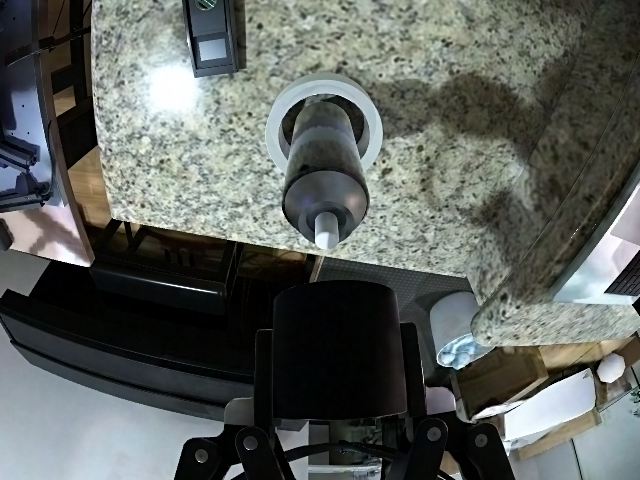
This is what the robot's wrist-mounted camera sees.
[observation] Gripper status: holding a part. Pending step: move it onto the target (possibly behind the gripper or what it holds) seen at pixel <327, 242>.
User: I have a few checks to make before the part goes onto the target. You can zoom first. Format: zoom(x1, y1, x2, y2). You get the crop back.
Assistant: zoom(230, 200, 470, 440)
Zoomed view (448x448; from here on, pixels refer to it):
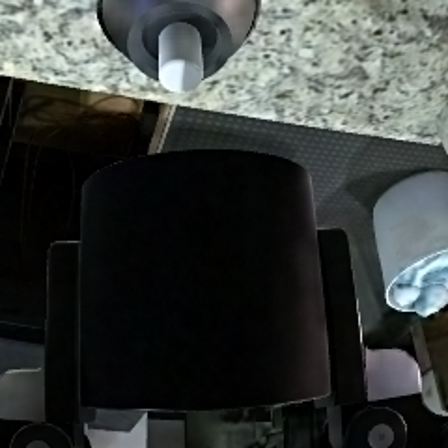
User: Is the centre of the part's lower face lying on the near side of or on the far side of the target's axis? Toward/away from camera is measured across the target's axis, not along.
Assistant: Far side
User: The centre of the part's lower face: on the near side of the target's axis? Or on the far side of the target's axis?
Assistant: Far side
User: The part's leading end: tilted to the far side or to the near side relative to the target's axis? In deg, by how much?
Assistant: 19 degrees to the near side
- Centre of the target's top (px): [181, 78]
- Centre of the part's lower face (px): [196, 191]
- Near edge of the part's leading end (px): [196, 148]
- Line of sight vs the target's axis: 42 degrees
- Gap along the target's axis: 36.1 mm
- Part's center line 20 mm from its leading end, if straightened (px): [200, 268]
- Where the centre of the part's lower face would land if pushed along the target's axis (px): [191, 83]
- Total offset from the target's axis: 3.3 mm
